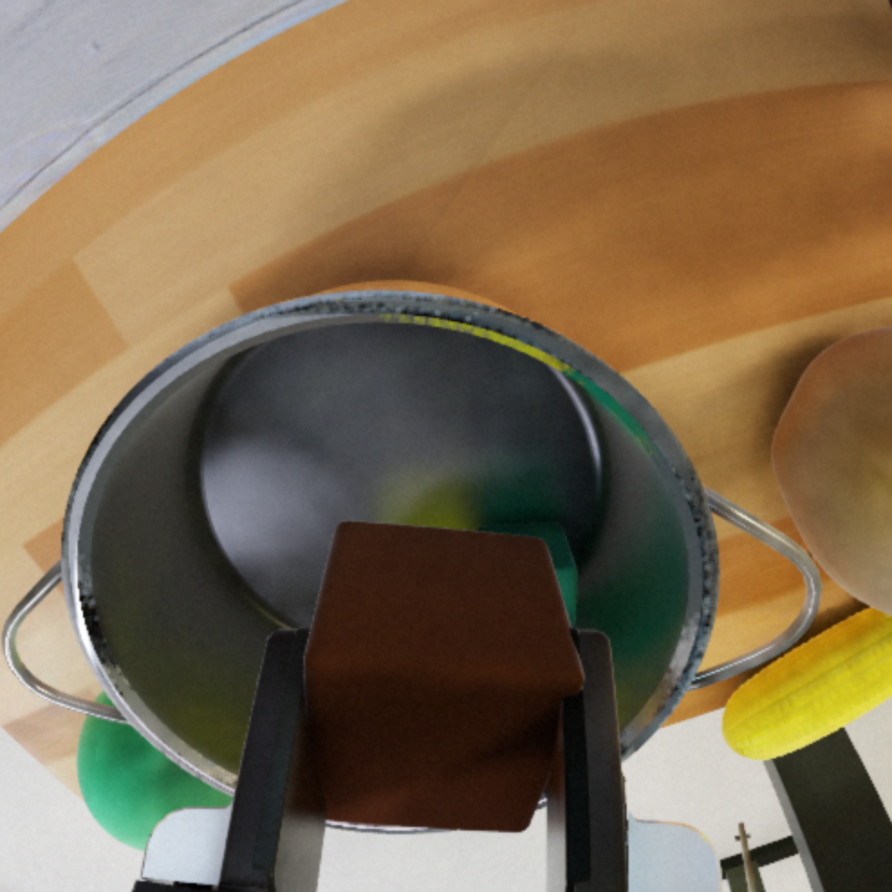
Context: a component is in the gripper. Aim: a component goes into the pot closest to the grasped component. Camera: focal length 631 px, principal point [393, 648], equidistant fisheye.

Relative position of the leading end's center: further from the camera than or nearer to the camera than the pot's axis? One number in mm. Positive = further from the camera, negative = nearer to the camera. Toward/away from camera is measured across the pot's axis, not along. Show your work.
Leading end at [432, 609], pot at [383, 649]
Gap along the axis ≈ 0.7 mm
Pushed straight in, it lands at [432, 607]
Its miss has a component of 44.0 px nearer to the camera
Scale that way ≈ 4.24 px/mm
Offset = 44.0 / 4.24 = 10.4 mm
=> -10.4

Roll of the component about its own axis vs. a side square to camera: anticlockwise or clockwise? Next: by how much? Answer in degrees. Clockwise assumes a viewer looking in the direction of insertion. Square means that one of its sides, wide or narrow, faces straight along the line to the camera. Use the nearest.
6° clockwise

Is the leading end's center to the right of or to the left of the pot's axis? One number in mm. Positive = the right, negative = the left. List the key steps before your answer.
Leading end at [432, 609], pot at [383, 649]
Gap along the axis ≈ 0.7 mm
Pushed straight in, it lands at [432, 607]
Its miss has a component of 47.4 px to the right
Scale that way ≈ 5.45 px/mm
Offset = 47.4 / 5.45 = 8.7 mm
=> +8.7

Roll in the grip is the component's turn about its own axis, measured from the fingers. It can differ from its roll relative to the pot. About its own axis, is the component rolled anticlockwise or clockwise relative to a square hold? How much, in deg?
9° clockwise
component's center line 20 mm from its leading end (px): [432, 687]
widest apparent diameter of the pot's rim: 624 px
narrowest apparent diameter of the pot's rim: 507 px
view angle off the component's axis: 37°
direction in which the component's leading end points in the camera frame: [0.04, -0.65, 0.76]
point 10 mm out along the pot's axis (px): [379, 686]
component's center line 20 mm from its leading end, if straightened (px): [432, 688]
